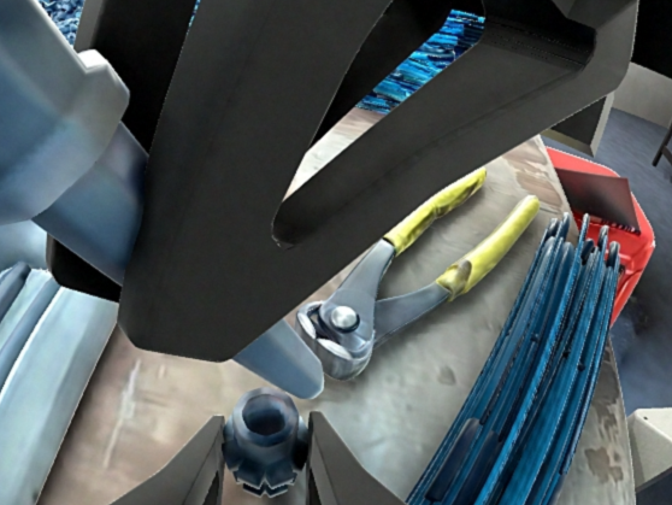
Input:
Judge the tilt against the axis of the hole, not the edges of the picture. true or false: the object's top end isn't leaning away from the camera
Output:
true
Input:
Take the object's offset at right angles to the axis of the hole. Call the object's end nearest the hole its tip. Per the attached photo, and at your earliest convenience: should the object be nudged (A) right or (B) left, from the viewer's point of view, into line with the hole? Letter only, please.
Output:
B
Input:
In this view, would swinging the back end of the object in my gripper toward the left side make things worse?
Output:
Yes
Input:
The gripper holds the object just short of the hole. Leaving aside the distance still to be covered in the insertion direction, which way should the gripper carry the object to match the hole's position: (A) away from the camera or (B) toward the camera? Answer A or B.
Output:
B
